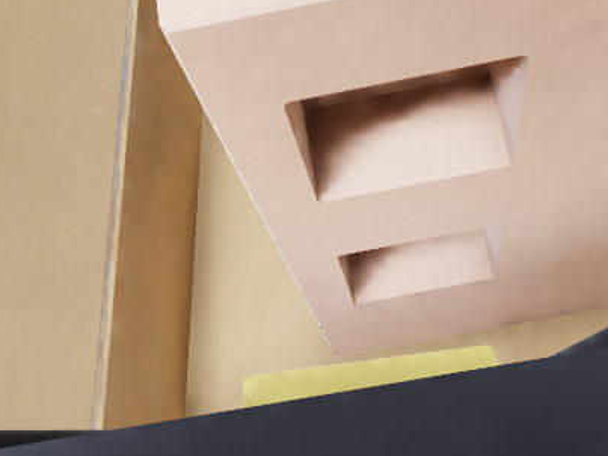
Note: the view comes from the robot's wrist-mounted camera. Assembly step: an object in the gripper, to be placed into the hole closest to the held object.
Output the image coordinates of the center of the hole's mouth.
(410, 138)
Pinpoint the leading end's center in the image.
(367, 395)
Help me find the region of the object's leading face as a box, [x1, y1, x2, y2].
[240, 341, 494, 438]
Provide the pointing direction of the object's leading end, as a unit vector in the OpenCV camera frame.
[-0.14, -0.92, 0.37]
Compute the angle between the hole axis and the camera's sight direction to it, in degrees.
63 deg
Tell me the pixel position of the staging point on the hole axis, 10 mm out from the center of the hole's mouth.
(423, 199)
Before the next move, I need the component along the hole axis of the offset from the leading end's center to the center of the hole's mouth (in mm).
38 mm
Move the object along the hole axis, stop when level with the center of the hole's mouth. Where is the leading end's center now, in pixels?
(322, 135)
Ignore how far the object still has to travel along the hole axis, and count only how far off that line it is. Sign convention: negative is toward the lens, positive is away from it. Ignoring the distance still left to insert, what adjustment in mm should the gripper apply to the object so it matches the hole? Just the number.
6
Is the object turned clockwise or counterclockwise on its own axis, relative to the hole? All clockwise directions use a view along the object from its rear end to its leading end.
Clockwise
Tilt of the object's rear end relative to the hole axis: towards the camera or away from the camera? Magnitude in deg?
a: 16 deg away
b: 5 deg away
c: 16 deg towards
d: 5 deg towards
d
